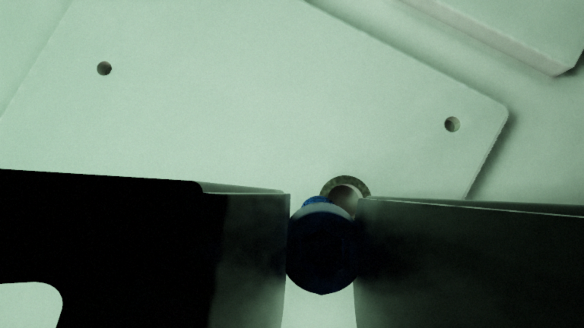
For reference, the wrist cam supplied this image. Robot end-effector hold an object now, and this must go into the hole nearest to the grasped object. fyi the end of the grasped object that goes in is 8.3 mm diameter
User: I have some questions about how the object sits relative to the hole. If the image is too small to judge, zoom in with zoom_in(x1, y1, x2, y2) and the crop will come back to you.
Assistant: zoom_in(240, 110, 400, 270)
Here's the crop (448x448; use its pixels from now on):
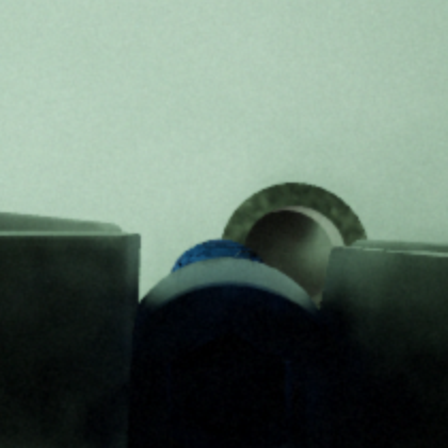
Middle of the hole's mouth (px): [294, 257]
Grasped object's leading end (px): [219, 290]
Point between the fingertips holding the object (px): [217, 300]
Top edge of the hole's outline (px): [293, 205]
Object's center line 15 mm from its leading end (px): [222, 337]
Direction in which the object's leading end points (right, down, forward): [0.05, -0.08, 1.00]
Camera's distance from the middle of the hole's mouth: 9.9 cm
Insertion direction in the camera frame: [0.05, 0.09, 0.99]

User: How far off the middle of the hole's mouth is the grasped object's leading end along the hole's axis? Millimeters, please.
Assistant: Can't tell exactly when looking along the axis: roughly 3 to 14 mm. A look from the side would settle it.
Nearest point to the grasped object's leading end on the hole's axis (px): [303, 257]
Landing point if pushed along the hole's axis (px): [218, 287]
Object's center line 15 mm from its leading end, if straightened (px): [222, 296]

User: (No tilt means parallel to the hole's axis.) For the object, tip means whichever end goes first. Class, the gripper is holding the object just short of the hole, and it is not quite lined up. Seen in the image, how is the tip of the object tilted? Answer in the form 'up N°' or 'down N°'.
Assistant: up 10°

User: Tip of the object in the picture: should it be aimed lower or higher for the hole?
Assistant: lower

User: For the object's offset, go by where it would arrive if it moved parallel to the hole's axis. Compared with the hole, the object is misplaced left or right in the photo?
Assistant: Left

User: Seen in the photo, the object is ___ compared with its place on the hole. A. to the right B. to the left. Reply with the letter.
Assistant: B

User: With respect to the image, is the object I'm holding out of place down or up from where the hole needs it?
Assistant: down

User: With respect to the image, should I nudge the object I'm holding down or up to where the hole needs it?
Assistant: up
